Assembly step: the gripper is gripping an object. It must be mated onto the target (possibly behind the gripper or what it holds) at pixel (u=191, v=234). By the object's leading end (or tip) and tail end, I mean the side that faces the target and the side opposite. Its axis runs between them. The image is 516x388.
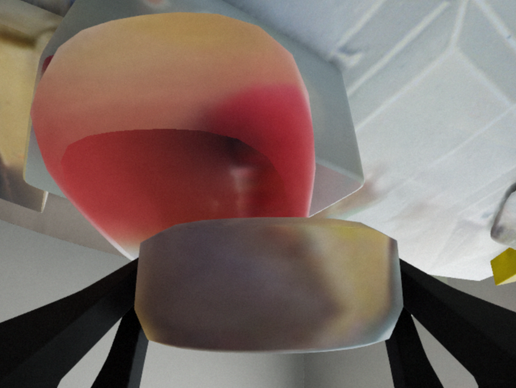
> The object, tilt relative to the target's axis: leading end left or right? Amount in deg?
left, 0.3°
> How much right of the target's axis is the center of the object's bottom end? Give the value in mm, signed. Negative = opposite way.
27.8
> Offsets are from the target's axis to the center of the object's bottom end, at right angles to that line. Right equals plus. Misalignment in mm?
27.8 mm
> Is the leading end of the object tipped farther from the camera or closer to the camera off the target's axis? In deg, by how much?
closer, 7.3°
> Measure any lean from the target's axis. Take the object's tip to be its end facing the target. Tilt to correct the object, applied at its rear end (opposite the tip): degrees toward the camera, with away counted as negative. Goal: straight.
7.3°
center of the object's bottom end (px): (266, 266)
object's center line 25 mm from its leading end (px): (266, 334)
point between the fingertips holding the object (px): (266, 273)
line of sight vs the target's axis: 68.0°
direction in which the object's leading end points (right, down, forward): [0.01, -0.87, 0.48]
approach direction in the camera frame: [0.00, -0.81, 0.59]
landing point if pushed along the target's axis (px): (265, 238)
